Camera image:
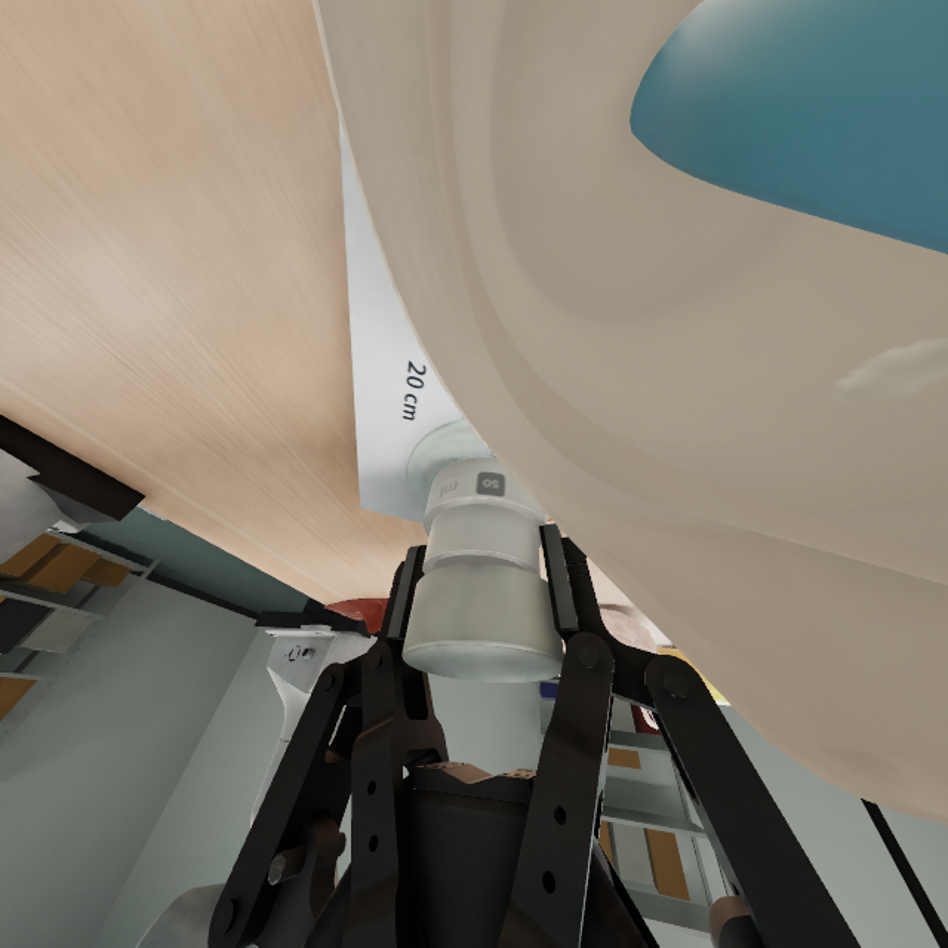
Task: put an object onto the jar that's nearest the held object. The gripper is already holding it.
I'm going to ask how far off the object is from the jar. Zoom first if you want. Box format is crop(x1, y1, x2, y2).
crop(370, 550, 580, 760)
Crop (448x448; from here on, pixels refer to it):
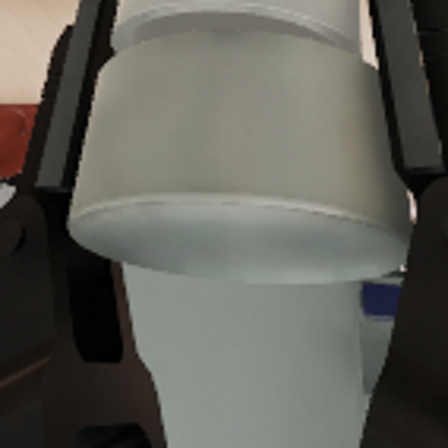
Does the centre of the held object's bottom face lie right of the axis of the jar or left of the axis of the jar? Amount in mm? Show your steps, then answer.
Leading end at (243, 100), jar at (235, 59)
Gap along the axis ≈ 4.1 mm
Pushed straight on, it lands at (245, 77)
Its miss has a component of 11.4 px right
Scale that way ≈ 5.53 px/mm
Offset = 11.4 / 5.53 = 2.1 mm
Answer: Right, 2.1 mm
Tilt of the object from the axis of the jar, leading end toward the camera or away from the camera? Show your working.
If it were straight, the object would be seen about 73° from end-on
It's seen about 68° from end-on
Its back end leans 73 - 68 = 5° toward the camera, so its leading end points away from the camera
Answer: Away
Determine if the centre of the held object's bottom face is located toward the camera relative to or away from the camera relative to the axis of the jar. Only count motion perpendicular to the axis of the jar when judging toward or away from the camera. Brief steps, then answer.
Leading end at (243, 100), jar at (235, 59)
Gap along the axis ≈ 4.1 mm
Pushed straight on, it lands at (245, 77)
Its miss has a component of 16.3 px away from the camera
Scale that way ≈ 2.01 px/mm
Offset = 16.3 / 2.01 = 8.1 mm
Answer: Away
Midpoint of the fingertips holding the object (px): (244, 4)
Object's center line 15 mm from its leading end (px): (240, 192)
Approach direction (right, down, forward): [0.09, -0.75, 0.65]
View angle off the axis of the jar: 69°
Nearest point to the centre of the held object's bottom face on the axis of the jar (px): (233, 83)
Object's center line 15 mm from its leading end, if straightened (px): (237, 194)
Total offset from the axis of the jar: 8.4 mm
